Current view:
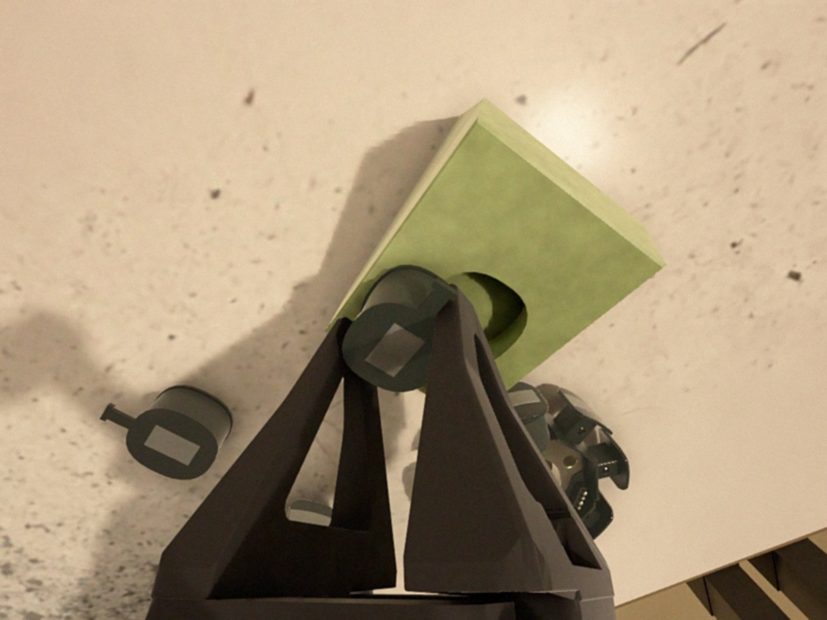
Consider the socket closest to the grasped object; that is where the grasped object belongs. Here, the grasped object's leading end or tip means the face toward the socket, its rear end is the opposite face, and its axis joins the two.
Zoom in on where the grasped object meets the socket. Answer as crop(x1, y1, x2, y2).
crop(200, 120, 610, 530)
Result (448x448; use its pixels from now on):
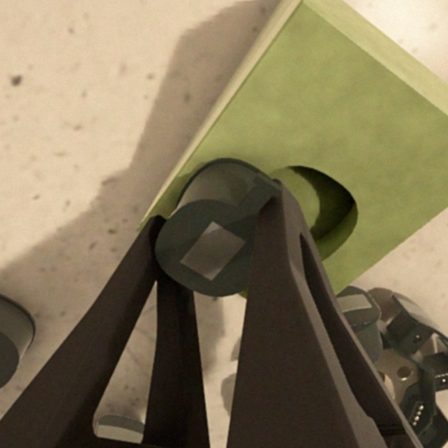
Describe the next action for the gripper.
Move the grasped object 19 mm right. Then slide it straight in.
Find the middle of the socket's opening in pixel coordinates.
x=293, y=221
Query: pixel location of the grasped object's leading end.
x=228, y=206
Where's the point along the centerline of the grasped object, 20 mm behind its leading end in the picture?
x=212, y=251
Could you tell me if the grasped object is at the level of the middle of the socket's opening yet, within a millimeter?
Yes
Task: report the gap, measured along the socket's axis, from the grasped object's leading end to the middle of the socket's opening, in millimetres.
0 mm
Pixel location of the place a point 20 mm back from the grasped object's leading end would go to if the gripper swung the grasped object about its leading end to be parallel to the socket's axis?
x=213, y=250
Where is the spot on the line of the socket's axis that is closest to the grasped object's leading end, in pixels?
x=293, y=222
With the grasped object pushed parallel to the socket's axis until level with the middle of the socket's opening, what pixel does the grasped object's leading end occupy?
x=229, y=206
